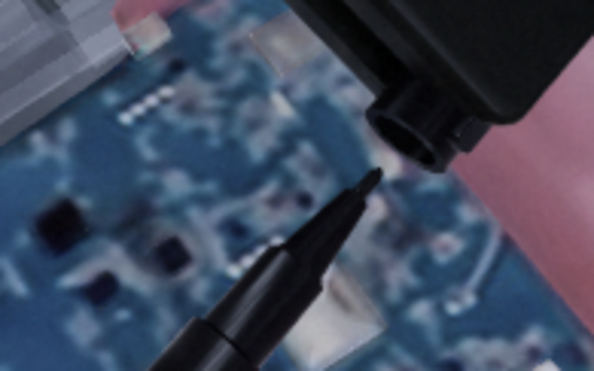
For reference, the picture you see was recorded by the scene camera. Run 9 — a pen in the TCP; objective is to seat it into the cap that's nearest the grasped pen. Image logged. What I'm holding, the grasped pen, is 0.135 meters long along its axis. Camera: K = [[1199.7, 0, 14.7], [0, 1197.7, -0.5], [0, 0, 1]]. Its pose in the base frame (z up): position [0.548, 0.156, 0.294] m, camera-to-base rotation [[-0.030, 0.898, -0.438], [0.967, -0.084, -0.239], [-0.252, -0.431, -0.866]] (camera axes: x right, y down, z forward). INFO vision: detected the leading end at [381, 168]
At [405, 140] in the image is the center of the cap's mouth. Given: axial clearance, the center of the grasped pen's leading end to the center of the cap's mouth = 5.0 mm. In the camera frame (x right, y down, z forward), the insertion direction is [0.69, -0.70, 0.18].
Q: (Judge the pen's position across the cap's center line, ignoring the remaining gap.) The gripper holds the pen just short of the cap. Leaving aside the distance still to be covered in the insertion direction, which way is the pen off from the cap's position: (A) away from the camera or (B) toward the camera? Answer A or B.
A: B
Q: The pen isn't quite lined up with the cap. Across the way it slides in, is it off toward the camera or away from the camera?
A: toward
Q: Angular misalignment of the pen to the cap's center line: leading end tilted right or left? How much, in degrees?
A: left, 1 degree
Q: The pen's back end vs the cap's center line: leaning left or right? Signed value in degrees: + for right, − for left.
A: 1
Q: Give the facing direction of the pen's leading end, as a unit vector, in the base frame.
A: [-0.73, 0.68, -0.02]
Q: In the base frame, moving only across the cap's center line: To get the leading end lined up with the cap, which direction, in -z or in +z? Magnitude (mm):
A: -z, 1.7 mm
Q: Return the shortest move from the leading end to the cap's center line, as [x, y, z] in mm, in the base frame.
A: [-0.3, -0.4, -1.7]
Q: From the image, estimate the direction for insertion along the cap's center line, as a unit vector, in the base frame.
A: [-0.73, 0.69, -0.03]
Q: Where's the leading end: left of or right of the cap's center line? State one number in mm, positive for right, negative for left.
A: 0.1
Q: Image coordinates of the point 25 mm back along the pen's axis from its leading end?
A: [236, 336]
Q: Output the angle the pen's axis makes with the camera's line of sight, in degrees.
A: 74 degrees
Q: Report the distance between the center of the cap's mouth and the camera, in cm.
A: 14.5 cm
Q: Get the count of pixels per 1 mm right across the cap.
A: 9.2
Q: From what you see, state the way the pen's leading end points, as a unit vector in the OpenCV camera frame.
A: [0.68, -0.71, 0.18]
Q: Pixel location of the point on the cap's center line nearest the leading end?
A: [377, 171]
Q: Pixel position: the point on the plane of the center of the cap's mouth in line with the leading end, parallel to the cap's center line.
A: [409, 137]
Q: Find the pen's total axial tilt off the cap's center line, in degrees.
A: 1 degree
